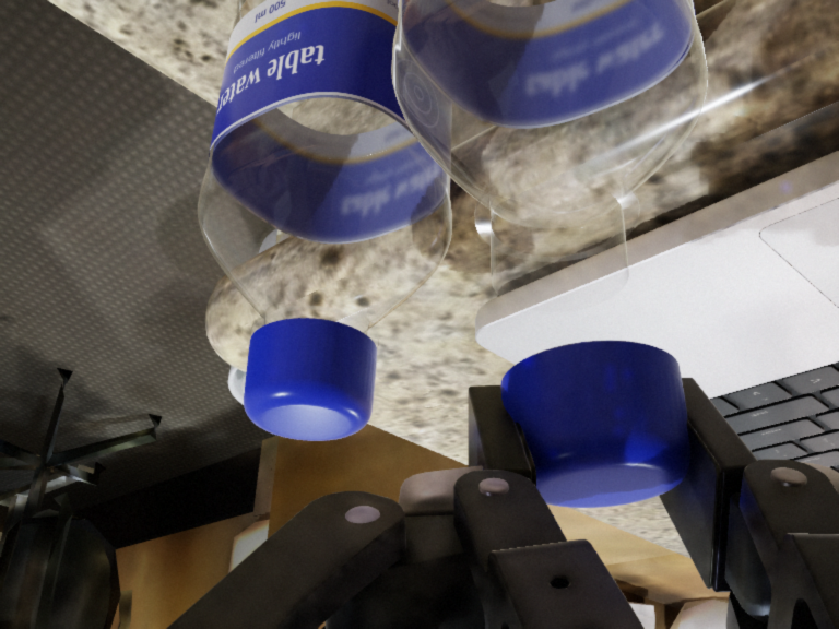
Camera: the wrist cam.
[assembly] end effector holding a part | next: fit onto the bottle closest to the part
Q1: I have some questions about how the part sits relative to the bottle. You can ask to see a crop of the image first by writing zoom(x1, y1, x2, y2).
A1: zoom(310, 140, 740, 570)
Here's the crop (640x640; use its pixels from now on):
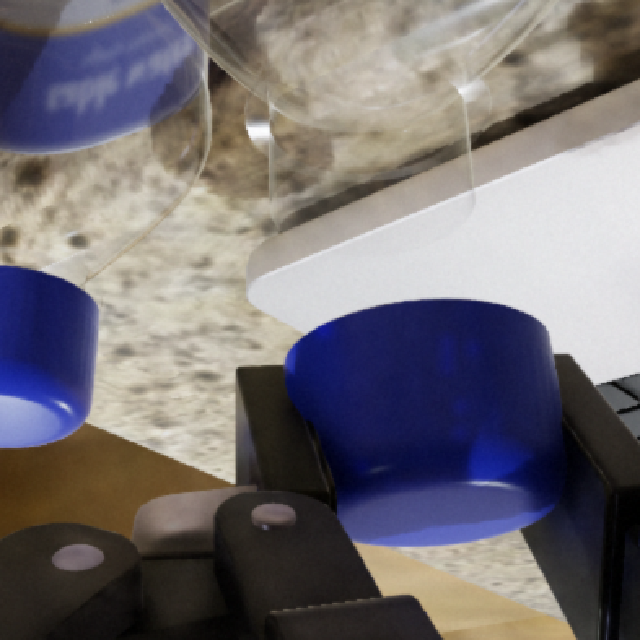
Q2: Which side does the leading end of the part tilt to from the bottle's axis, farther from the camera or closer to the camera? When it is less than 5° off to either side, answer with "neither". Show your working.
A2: If it were straight, the part would be seen about 65° from end-on
It's seen about 67° from end-on
Its rear end leans 67 - 65 = 2° farther from the camera, so its leading end points closer to the camera
Answer: neither
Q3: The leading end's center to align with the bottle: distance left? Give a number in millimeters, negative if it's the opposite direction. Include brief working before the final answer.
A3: Leading end at (415, 354), bottle at (371, 207)
Gap along the axis ≈ 19.7 mm
Pushed straight on, it lands at (405, 213)
Its miss has a component of 33.7 px right
Scale that way ≈ 8.07 px/mm
Offset = 33.7 / 8.07 = 4.2 mm
Answer: 4.2
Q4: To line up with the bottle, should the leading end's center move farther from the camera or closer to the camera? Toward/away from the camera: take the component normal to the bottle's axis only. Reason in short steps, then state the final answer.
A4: Leading end at (415, 354), bottle at (371, 207)
Gap along the axis ≈ 19.7 mm
Pushed straight on, it lands at (405, 213)
Its miss has a component of 7.7 px farther from the camera
Scale that way ≈ 4.05 px/mm
Offset = 7.7 / 4.05 = 1.9 mm
Answer: Closer
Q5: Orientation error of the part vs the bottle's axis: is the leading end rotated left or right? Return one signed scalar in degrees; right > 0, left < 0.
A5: -3
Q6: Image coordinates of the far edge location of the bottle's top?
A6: (375, 256)
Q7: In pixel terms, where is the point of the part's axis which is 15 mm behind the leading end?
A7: (430, 475)
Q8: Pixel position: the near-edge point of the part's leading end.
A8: (413, 297)
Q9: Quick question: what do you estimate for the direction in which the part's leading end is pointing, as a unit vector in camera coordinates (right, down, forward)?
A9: [-0.03, -0.88, 0.47]
